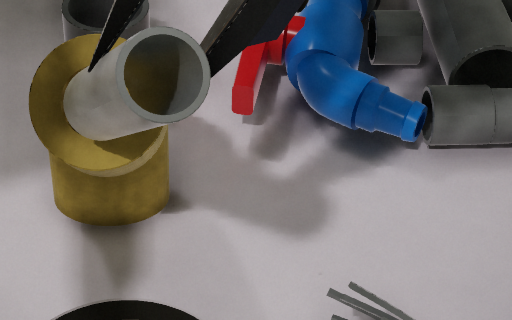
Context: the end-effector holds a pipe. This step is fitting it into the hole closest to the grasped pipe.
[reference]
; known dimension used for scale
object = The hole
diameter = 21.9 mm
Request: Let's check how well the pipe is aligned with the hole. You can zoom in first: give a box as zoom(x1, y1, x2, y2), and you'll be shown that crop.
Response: zoom(0, 0, 240, 240)
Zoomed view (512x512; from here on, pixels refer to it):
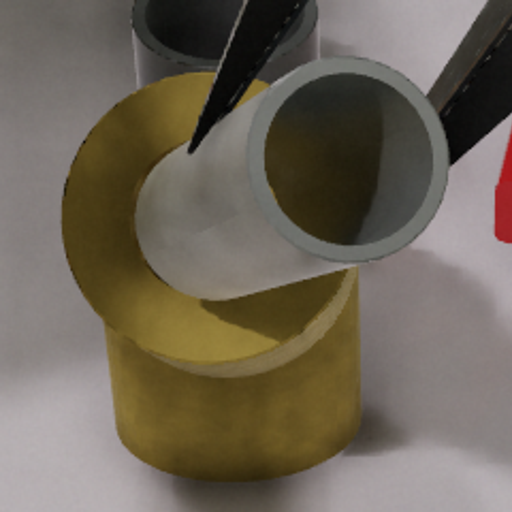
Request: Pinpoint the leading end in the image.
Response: [215, 220]
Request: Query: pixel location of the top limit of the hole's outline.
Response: [210, 137]
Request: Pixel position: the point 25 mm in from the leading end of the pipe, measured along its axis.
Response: [250, 204]
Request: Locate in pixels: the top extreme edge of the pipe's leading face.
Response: [216, 141]
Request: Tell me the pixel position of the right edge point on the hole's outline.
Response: [289, 217]
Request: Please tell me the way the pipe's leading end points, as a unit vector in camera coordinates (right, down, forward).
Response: [-0.31, 0.03, 0.95]
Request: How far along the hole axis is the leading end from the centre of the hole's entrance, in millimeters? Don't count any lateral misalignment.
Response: Hard to tell when looking along the axis: roughly 0 to 26 mm. A look from the side would help.
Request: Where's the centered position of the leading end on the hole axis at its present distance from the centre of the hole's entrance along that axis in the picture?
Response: [203, 206]
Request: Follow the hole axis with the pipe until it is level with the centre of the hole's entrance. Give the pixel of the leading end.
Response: [220, 230]
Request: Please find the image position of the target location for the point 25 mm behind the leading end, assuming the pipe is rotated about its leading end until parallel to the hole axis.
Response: [202, 198]
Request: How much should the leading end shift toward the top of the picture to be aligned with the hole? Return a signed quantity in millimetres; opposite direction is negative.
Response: 2
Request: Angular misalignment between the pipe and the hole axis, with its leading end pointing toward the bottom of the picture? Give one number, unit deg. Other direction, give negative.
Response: -1
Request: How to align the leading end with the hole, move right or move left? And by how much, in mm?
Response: 2 mm left
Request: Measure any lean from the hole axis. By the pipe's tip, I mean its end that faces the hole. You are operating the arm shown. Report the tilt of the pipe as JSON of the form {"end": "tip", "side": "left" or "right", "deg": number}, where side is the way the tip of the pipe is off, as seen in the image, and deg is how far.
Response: {"end": "tip", "side": "left", "deg": 14}
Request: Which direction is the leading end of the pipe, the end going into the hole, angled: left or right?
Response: left
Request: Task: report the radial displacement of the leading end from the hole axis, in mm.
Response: 2
